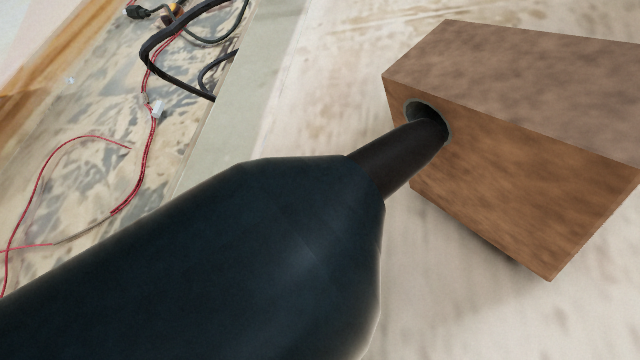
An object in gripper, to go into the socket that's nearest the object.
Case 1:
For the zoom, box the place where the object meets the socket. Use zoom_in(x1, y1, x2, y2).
zoom_in(260, 0, 510, 250)
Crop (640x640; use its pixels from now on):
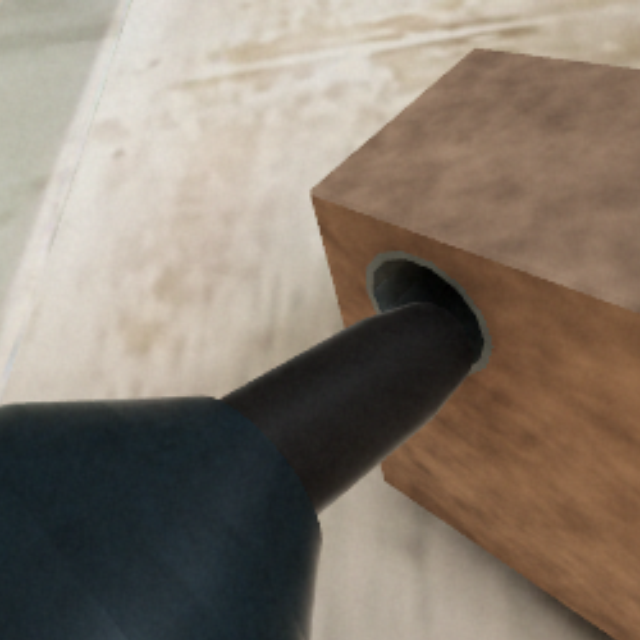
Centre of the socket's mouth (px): (424, 315)
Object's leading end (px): (432, 344)
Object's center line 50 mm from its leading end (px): (33, 617)
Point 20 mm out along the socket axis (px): (292, 436)
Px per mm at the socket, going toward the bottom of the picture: 9.3
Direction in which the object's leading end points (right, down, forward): [0.80, -0.52, 0.31]
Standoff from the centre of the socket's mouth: 2 mm
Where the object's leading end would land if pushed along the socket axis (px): (445, 331)
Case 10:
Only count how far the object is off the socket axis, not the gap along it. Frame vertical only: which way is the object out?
Toward the bottom
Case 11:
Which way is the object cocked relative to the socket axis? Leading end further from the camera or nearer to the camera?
Further
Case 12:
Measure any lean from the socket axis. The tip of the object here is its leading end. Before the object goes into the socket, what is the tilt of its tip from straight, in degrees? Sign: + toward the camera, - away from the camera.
-13°
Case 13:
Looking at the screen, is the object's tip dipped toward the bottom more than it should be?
Yes
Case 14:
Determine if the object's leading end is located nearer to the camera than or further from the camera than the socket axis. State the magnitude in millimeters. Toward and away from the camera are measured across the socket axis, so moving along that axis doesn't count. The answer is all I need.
Nearer, 1 mm
